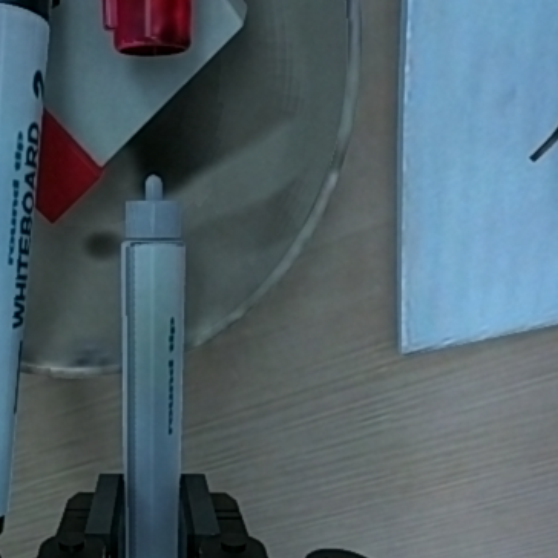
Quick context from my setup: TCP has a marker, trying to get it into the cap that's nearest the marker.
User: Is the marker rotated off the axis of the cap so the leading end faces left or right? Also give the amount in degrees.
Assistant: 1 deg right
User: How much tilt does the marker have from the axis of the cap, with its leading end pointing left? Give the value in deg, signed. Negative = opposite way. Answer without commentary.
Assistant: -1
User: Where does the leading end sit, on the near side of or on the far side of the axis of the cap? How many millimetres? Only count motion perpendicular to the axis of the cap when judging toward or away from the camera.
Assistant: 2.2 mm to the near side
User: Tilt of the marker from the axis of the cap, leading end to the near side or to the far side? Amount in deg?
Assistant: 5 deg to the far side
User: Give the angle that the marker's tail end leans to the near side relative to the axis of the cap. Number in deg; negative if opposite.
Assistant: 5
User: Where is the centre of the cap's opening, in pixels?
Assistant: [152, 50]
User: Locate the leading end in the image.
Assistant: [153, 175]
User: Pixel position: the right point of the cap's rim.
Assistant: [185, 50]
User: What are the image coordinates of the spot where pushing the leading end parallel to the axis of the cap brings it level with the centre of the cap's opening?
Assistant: [152, 49]
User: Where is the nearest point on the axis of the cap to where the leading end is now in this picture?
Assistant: [153, 175]
